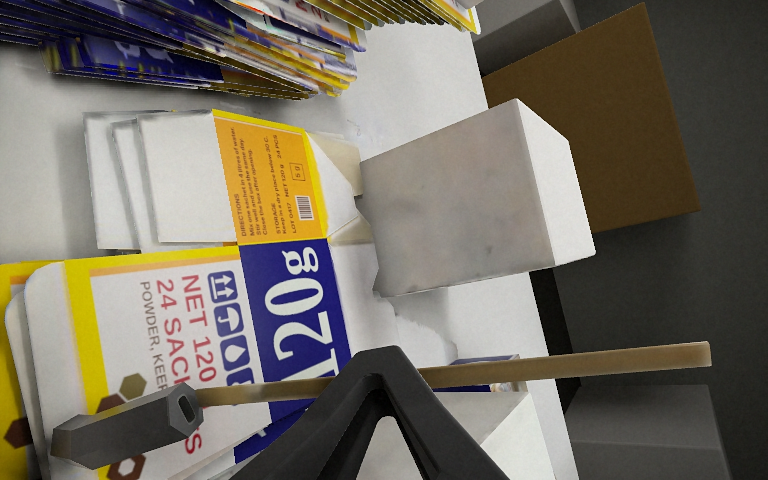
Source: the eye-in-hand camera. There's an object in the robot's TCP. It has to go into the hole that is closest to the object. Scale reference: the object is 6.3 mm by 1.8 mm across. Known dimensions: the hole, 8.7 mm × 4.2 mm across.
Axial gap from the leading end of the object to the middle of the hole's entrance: 2.3 mm
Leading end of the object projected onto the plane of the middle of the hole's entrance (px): (193, 400)

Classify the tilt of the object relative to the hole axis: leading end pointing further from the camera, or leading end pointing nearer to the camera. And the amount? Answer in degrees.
1 deg further

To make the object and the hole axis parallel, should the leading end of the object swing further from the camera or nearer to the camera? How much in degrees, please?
1 deg nearer
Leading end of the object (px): (198, 398)

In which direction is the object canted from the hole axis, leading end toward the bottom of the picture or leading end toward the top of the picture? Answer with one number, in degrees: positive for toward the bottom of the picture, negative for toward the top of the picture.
-12

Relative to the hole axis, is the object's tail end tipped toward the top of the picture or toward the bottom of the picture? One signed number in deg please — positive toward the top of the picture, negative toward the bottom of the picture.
-12
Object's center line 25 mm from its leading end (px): (264, 392)

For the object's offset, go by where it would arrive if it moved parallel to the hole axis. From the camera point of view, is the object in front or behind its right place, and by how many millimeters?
Behind, 3.8 mm

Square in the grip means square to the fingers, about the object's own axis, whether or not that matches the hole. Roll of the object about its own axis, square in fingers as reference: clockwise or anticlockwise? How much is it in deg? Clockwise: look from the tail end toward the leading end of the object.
16 deg clockwise
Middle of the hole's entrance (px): (186, 409)
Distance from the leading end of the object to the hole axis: 4.3 mm
